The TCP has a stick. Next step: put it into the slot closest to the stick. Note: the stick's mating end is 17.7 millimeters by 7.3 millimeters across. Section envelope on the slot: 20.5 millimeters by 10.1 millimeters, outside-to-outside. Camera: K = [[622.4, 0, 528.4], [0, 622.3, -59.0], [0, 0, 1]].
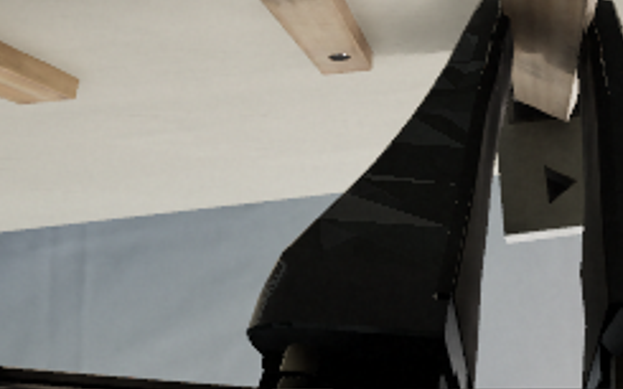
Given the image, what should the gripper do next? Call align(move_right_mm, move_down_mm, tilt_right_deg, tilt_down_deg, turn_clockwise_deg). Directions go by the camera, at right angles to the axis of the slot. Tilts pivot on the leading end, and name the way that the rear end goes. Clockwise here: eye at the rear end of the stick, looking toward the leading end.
align(0.4, -0.1, 1, 0, -31)

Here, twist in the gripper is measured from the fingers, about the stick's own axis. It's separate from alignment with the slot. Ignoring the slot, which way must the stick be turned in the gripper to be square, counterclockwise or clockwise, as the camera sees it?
It must be turned counterclockwise in the gripper.

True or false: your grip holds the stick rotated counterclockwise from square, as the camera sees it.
False

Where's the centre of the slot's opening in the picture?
[546, 99]

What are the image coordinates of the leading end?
[545, 99]

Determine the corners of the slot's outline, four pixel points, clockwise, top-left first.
[511, 87], [576, 80], [581, 112], [514, 120]

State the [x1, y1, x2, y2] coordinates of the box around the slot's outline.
[511, 80, 581, 120]

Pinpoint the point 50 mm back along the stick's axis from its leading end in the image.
[546, 46]

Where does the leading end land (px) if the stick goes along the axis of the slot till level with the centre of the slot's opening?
[544, 100]

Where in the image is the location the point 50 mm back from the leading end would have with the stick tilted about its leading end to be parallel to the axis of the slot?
[550, 46]

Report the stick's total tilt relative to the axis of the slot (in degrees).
1 degree
